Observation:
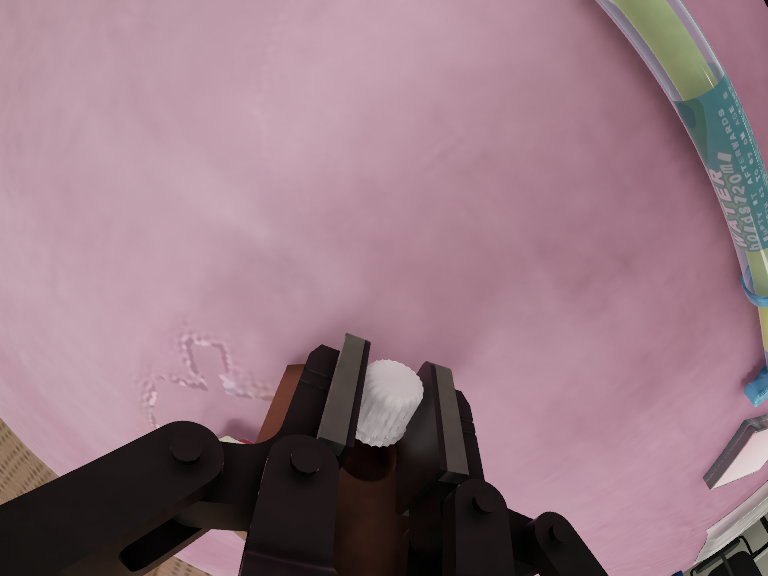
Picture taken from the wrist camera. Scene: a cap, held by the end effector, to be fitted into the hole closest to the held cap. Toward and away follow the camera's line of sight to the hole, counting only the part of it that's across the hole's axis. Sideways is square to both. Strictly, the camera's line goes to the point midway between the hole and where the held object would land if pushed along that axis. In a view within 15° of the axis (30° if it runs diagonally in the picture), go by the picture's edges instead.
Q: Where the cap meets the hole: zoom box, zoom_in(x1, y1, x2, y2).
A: zoom_in(240, 360, 430, 550)
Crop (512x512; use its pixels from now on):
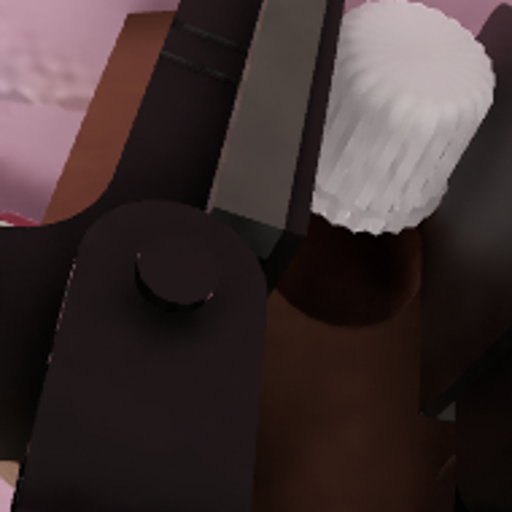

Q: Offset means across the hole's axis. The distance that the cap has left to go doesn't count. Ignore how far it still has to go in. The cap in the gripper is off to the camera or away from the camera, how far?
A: Away from the camera, 4.0 mm.

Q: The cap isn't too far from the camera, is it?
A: Yes, it is.

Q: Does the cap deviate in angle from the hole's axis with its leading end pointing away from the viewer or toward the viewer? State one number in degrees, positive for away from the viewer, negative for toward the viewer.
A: -9

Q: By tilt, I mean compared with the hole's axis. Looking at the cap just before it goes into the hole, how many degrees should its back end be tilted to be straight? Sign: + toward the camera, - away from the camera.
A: +9°

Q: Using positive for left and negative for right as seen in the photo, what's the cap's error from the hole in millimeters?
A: +3.5 mm

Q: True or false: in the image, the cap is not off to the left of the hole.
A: False
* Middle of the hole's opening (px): (343, 247)
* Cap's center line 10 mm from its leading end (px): (394, 101)
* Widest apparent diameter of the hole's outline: 174 px
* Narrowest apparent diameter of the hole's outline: 147 px
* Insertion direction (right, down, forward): [-0.33, 0.74, 0.58]

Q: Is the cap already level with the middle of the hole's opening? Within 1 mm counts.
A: No
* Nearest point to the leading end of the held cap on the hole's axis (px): (370, 212)
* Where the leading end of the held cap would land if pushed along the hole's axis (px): (334, 203)
